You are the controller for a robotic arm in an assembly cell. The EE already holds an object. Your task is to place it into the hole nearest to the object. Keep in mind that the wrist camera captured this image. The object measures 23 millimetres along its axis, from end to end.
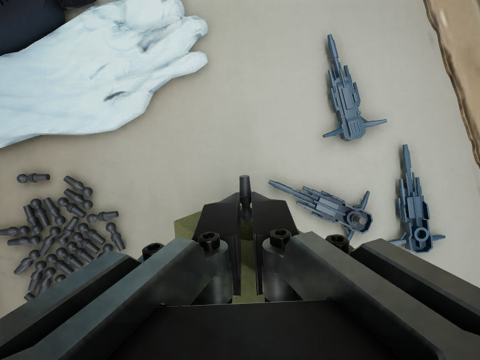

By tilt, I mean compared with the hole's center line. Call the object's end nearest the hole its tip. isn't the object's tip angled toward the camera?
yes

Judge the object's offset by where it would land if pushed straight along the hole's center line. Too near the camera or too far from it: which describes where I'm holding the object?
Too far from it.

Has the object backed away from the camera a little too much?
Yes

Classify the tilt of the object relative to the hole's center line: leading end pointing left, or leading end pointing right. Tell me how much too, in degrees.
right, 4 degrees

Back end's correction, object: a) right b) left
a

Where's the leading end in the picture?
(247, 220)

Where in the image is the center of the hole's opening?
(248, 232)

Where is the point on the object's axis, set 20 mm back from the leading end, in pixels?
(244, 182)

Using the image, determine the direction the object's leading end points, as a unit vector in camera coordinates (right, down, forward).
[0.06, 0.96, 0.27]

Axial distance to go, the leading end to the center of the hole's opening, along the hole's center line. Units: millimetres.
2 mm

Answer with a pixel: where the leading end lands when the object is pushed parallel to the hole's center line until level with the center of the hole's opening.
(246, 222)

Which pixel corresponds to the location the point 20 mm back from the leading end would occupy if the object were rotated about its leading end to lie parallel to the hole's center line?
(247, 182)

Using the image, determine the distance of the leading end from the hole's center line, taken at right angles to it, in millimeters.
10 mm
